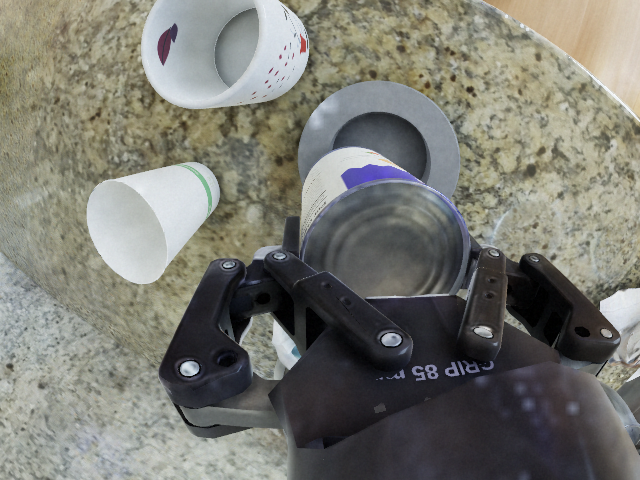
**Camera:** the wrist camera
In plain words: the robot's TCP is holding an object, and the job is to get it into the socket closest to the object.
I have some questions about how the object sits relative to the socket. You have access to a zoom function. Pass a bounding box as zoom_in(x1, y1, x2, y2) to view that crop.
zoom_in(220, 60, 470, 310)
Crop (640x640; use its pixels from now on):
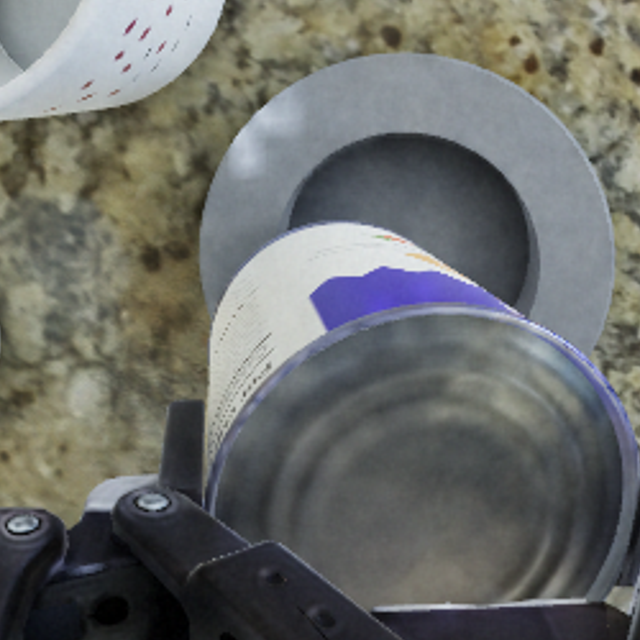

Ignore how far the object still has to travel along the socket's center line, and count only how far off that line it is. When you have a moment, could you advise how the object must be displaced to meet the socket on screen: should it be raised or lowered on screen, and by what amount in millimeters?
Raised, 21.9 mm

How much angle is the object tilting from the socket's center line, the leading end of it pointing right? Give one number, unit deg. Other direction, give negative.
-13.4

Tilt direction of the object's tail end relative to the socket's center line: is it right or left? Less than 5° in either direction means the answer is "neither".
right

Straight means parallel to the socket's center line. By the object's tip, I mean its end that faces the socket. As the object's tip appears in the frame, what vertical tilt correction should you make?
Tip tilted up

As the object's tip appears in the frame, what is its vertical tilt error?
Tip tilted down

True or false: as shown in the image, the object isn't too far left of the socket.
False

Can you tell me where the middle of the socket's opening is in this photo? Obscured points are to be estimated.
(406, 266)

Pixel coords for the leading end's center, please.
(339, 350)

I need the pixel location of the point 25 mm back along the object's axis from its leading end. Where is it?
(353, 376)

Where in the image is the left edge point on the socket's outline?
(273, 258)

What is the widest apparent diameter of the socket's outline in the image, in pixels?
267

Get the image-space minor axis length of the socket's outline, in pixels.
257

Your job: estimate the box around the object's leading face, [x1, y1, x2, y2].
[208, 220, 465, 471]

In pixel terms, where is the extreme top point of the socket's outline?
(412, 132)

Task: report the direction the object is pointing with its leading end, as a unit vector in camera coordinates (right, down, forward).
[-0.04, -0.39, 0.92]

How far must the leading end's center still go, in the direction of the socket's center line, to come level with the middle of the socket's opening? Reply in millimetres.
Hard to tell when looking along the axis: roughly 6 to 32 mm. A look from the side would settle it.

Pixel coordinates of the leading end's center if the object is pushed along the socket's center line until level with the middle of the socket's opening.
(345, 332)

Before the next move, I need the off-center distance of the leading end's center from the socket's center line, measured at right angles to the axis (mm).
28.0
